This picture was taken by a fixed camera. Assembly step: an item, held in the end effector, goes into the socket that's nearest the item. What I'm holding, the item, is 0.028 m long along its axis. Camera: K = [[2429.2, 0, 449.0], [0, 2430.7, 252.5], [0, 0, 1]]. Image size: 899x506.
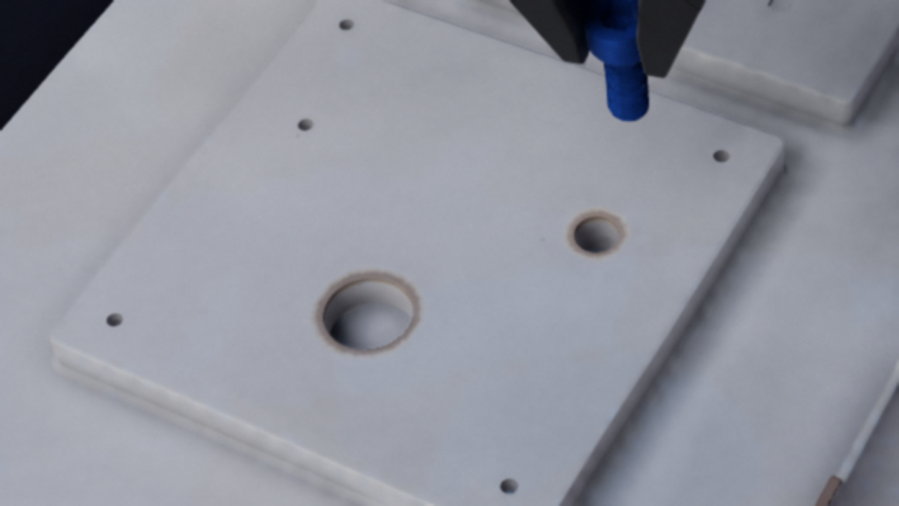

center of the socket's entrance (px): (596, 233)
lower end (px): (628, 105)
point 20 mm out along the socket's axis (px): (592, 168)
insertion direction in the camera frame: [0.08, 0.63, 0.77]
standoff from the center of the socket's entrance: 37 mm
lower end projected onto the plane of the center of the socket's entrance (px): (632, 228)
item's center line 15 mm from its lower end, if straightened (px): (626, 50)

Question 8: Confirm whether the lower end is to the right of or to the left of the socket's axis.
right

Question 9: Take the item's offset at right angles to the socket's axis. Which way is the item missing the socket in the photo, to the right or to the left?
It's missing it to the right.

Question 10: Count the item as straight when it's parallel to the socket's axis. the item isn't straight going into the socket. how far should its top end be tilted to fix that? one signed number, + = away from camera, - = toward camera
+6.1°

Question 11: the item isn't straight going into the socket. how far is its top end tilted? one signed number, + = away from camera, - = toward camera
-6.1°

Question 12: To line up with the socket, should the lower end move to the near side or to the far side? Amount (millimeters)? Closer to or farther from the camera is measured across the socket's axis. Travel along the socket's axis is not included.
1 mm to the near side

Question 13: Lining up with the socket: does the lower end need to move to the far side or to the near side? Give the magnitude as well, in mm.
1 mm to the near side

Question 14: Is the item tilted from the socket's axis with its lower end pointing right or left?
right
